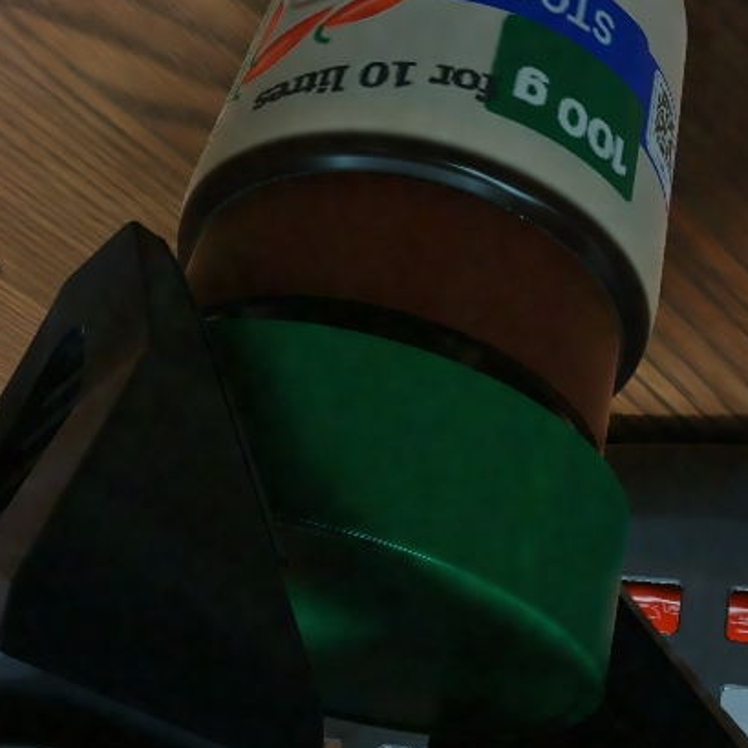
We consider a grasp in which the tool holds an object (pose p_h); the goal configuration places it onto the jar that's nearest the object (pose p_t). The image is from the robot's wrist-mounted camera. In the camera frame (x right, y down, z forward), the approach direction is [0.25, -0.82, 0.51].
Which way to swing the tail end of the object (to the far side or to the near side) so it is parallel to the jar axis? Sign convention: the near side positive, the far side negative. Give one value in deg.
0
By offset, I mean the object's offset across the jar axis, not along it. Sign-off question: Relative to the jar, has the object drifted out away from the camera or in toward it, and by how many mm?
In toward the camera, 2.7 mm
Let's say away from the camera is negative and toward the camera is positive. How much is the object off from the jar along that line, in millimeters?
+2.7 mm
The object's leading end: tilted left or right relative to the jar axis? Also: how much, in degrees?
0°
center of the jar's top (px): (367, 436)
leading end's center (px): (348, 480)
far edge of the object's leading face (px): (323, 573)
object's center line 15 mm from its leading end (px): (317, 593)
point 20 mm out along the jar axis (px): (328, 579)
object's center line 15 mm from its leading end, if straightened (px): (317, 593)
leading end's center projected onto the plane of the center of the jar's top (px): (364, 425)
